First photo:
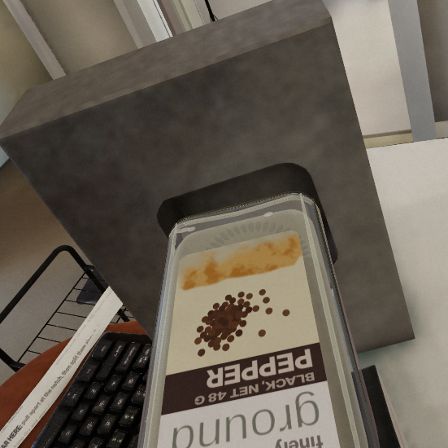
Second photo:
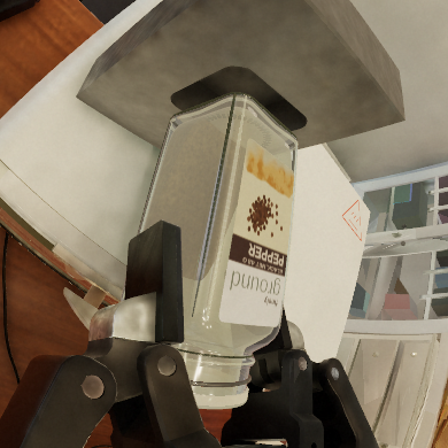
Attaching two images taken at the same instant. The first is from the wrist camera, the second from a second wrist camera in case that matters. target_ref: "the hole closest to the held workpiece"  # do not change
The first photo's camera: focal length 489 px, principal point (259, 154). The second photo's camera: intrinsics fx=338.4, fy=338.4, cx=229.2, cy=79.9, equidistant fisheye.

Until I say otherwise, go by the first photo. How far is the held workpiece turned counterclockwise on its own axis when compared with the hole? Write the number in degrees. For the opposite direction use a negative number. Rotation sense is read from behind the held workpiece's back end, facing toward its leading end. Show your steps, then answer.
Across its leading end, its midline runs from (188, 271) to (325, 239)
Matched to the hole, that would run from (190, 275) to (323, 235)
So it's rolled about 5° clockwise
Answer: -5
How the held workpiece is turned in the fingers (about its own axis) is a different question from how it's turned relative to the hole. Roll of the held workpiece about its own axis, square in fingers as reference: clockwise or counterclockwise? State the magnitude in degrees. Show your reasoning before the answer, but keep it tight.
Across its leading end, its midline runs from (188, 271) to (325, 239)
Square in the fingers, that would run from (191, 278) to (322, 232)
So it's rolled about 7° clockwise
Answer: Clockwise, 7 degrees
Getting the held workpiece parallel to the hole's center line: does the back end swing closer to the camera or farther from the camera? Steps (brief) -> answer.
Leading end at (255, 255)
50 mm back along its center line: (268, 420)
If it were straight, that would be at (270, 427)
The difference has a component of 7.0 px closer to the camera
At about 2.48 px/mm, that's 7.0 / 2.48 = 2.8 mm
Its back end leans asin(2.8 / 50) = 3° that way, so its leading end points farther from the camera
Answer: Farther
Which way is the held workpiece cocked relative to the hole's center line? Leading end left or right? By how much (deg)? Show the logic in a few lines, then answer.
Leading end at (255, 255)
50 mm back along its center line: (268, 420)
If it were straight, that would be at (270, 427)
The difference has a component of 1.6 px left
At about 4.75 px/mm, that's 1.6 / 4.75 = 0.3 mm
Its back end leans asin(0.3 / 50) = 0° that way
Answer: 0 degrees
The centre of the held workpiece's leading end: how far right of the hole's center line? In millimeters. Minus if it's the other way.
0.9
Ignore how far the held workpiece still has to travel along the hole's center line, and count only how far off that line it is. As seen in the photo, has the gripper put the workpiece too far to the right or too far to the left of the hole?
It has put it too far to the right.
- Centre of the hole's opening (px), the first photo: (251, 238)
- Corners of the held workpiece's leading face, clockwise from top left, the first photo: (164, 218), (311, 182), (337, 289), (209, 317)
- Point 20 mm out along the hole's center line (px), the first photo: (255, 288)
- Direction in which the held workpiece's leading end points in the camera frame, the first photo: [-0.06, -0.51, 0.86]
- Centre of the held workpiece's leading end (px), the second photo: (234, 127)
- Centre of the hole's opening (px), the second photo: (237, 111)
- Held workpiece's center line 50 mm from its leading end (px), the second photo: (213, 245)
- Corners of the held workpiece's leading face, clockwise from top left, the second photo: (165, 114), (243, 84), (303, 139), (228, 158)
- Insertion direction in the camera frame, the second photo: [0.20, -0.78, 0.60]
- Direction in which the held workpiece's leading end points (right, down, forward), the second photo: [0.16, -0.76, 0.63]
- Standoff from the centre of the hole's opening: 7.6 mm
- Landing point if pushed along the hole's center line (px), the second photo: (238, 112)
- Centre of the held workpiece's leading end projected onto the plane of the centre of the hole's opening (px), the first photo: (254, 238)
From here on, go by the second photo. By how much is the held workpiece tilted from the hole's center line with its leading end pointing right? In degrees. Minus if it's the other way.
-2
